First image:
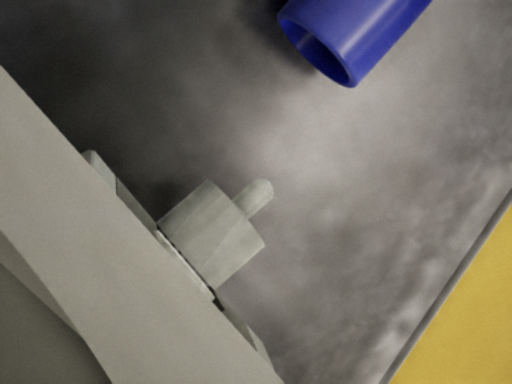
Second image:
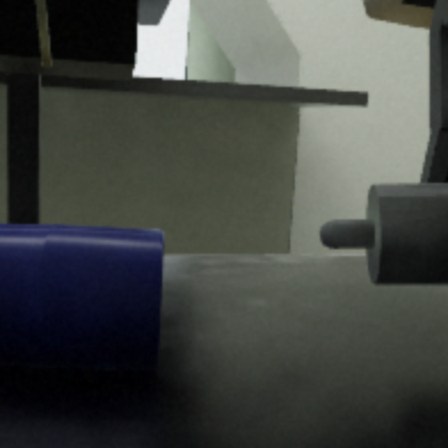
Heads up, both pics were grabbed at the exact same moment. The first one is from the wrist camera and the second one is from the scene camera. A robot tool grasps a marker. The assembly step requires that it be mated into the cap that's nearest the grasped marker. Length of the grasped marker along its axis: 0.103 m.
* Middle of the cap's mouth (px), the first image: [315, 52]
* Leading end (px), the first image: [270, 183]
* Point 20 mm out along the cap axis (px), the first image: [235, 140]
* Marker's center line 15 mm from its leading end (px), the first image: [198, 245]
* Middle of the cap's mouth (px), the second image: [161, 299]
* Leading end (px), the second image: [319, 234]
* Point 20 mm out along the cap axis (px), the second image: [313, 305]
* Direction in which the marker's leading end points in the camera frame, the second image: [-0.99, 0.01, 0.10]
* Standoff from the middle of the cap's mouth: 21.5 mm
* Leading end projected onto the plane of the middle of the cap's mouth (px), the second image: [164, 227]
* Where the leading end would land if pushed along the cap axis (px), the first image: [360, 83]

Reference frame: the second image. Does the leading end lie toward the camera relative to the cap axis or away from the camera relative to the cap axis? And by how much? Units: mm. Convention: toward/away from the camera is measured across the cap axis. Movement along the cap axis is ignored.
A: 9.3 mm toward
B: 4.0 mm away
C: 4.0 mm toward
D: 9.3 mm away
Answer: B

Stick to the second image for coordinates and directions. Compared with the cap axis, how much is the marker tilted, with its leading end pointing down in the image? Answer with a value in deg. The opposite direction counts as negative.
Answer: 2

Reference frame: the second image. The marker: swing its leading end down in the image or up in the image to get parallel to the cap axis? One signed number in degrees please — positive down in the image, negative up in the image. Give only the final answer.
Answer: -2

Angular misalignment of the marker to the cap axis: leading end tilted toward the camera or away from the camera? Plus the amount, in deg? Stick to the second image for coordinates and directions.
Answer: Away, 11°

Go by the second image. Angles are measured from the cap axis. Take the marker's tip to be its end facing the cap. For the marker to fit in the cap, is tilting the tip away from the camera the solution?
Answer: No
